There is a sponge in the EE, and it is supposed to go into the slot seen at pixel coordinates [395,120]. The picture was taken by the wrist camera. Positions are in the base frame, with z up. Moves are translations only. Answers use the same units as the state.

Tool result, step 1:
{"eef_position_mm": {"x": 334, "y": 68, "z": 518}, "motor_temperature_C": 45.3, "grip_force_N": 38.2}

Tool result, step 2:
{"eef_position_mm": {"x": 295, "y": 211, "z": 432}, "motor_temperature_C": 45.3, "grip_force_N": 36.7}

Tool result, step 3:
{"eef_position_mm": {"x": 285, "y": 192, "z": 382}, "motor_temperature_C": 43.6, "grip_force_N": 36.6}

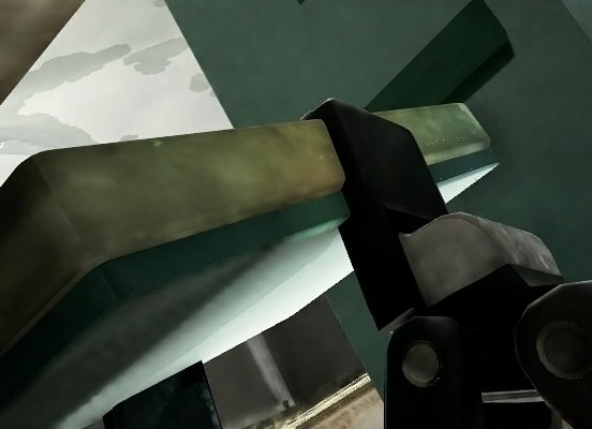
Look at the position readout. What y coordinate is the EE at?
192
